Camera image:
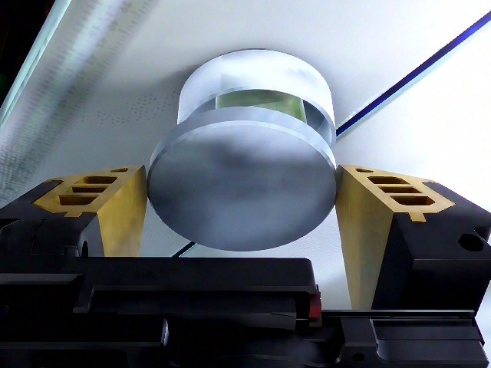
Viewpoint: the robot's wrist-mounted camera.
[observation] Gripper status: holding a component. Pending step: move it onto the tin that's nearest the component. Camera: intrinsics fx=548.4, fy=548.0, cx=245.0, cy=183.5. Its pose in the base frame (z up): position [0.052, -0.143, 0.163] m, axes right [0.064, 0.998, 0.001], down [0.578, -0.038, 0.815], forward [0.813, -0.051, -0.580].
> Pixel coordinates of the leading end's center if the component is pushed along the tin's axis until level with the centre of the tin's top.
(242, 128)
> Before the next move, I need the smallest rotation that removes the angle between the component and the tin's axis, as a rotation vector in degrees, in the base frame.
[1, 8, 0]
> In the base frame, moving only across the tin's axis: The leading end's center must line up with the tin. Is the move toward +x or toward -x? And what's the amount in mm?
+x, 9 mm
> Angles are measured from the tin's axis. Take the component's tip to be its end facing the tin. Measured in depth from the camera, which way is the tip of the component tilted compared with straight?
Away from the camera
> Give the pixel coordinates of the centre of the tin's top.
(256, 143)
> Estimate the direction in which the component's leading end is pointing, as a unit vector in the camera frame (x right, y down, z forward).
[0.00, -0.73, 0.69]
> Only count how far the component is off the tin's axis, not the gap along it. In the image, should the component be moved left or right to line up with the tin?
Right
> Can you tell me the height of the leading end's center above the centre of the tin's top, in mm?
25 mm
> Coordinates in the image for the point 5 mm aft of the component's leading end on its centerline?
(242, 189)
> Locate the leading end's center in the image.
(242, 179)
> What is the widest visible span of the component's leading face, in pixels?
187 px
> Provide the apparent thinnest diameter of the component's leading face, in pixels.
130 px
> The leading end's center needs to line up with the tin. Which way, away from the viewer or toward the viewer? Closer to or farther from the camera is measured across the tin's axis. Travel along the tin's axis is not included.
away
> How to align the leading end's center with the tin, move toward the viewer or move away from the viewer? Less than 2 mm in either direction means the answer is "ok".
away
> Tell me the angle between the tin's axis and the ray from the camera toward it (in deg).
50.3 degrees
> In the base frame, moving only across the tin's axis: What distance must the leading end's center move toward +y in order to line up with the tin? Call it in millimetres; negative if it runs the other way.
5
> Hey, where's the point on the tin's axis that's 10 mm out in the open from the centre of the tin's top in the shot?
(256, 162)
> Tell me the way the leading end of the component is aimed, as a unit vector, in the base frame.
[0.14, -0.01, -0.99]
